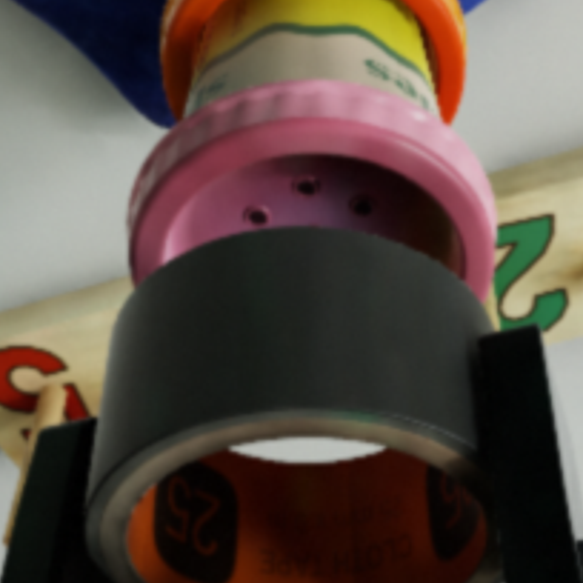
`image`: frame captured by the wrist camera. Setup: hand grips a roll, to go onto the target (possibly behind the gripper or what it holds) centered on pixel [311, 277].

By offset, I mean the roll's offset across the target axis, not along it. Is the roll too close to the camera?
Yes.
